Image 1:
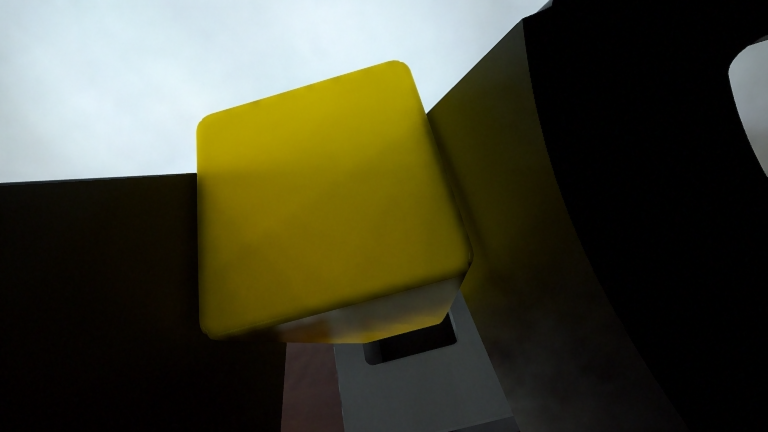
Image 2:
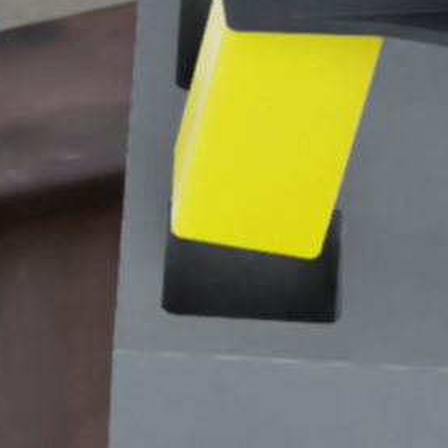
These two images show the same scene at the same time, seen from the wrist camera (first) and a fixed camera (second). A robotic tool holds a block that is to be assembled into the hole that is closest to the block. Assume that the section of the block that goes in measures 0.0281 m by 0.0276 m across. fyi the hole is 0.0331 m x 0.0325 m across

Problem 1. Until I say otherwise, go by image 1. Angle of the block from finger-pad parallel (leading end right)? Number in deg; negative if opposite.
-0.3
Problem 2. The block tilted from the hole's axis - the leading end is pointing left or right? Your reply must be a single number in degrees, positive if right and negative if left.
-4.4
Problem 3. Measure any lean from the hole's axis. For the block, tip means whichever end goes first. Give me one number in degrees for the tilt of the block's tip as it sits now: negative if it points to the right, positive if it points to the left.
+4.4°
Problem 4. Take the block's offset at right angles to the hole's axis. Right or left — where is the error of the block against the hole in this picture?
Left
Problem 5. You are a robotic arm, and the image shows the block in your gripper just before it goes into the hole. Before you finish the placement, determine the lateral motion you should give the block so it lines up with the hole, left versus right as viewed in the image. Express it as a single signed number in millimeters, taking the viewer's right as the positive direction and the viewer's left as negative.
+1.0 mm
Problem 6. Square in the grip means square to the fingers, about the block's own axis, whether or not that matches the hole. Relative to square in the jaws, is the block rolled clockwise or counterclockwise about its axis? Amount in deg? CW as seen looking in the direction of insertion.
1.1 deg counterclockwise
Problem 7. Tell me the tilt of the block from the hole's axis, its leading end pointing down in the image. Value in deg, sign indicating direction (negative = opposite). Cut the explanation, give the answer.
-7.5
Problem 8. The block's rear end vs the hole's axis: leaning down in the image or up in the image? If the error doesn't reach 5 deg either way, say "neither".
Down
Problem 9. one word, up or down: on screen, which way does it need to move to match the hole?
down
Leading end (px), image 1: [391, 290]
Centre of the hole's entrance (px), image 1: [401, 306]
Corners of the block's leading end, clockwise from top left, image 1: [342, 260], [420, 239], [445, 322], [359, 344]
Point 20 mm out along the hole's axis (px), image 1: [391, 290]
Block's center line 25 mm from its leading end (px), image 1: [381, 274]
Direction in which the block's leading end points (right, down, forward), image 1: [0.12, 0.35, 0.93]
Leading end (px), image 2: [246, 202]
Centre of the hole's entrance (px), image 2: [253, 260]
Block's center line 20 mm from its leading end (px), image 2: [267, 118]
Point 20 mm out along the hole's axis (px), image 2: [259, 178]
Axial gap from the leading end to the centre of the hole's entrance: 14.4 mm
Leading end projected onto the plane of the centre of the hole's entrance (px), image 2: [242, 261]
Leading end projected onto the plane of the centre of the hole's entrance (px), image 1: [398, 301]
